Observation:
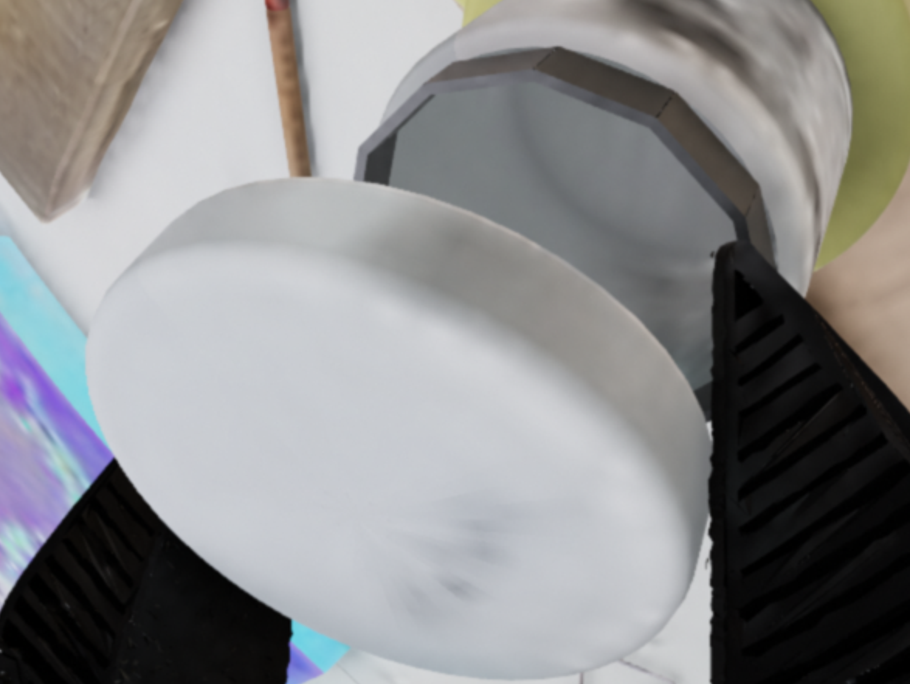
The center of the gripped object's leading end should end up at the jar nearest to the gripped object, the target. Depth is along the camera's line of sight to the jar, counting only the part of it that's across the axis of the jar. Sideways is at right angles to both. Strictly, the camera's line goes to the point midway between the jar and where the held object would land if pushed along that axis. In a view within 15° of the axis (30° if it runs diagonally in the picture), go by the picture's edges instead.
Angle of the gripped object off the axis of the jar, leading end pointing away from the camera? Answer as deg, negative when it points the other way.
-1

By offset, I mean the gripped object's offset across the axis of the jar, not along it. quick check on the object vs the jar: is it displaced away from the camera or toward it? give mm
away from the camera, 2.1 mm

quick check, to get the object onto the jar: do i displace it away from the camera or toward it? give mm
toward the camera, 2.1 mm

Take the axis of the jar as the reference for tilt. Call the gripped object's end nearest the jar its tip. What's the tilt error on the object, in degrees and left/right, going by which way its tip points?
9° left

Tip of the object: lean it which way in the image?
Right
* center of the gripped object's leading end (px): [402, 433]
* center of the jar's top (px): [539, 283]
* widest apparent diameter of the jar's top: 449 px
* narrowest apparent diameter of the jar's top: 344 px
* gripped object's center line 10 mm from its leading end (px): [359, 509]
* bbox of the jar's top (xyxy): [348, 69, 767, 454]
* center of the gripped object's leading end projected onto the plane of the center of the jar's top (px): [522, 287]
